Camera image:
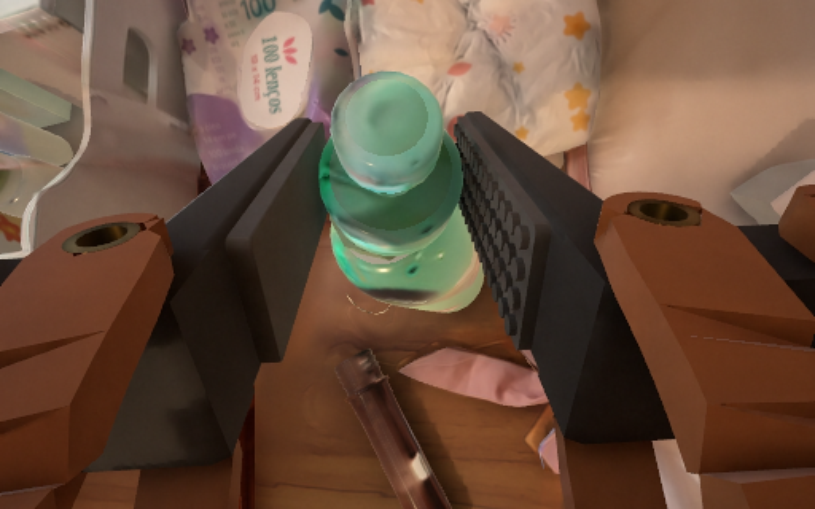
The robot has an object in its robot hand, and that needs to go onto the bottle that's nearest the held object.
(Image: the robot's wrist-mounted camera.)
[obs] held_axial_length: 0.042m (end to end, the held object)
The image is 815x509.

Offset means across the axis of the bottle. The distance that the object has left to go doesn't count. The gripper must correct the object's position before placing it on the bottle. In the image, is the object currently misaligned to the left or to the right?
To the right
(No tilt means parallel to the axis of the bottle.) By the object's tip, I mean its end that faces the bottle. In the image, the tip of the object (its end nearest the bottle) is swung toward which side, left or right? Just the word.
left
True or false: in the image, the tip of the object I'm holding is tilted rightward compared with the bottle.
False
